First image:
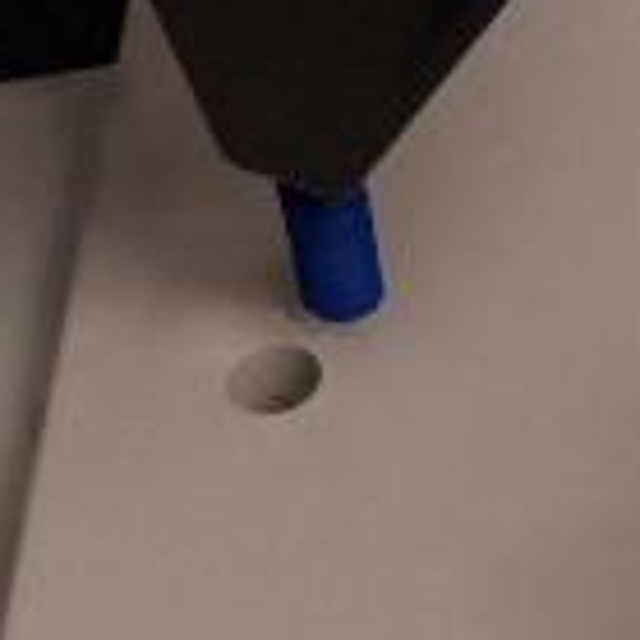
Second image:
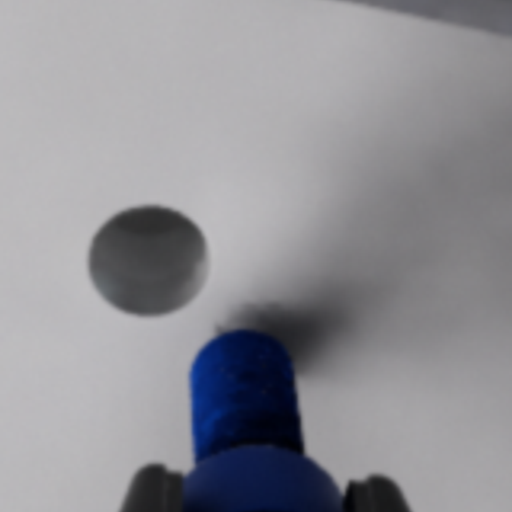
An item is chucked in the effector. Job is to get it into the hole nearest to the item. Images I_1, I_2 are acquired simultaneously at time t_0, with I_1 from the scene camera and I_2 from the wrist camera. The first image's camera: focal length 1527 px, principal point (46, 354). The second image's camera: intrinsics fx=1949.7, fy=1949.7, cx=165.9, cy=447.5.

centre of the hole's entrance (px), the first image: (272, 378)
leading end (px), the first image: (343, 296)
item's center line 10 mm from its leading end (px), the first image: (327, 218)
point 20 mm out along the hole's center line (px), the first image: (231, 220)
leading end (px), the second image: (241, 371)
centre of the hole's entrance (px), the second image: (150, 262)
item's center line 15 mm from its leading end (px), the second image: (251, 479)
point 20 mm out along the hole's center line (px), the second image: (152, 399)
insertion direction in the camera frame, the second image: [-0.01, -0.53, 0.85]
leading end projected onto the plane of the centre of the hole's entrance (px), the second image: (240, 360)
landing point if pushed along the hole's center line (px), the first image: (345, 308)
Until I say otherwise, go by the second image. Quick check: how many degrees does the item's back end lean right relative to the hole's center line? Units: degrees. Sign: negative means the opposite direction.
0
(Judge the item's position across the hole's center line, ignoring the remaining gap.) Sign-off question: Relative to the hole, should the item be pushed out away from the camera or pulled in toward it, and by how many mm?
In toward the camera, 9 mm
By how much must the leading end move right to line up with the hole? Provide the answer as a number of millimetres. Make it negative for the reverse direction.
-6
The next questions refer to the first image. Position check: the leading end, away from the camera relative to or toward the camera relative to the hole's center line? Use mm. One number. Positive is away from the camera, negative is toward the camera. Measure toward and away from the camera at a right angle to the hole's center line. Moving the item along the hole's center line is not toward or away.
7
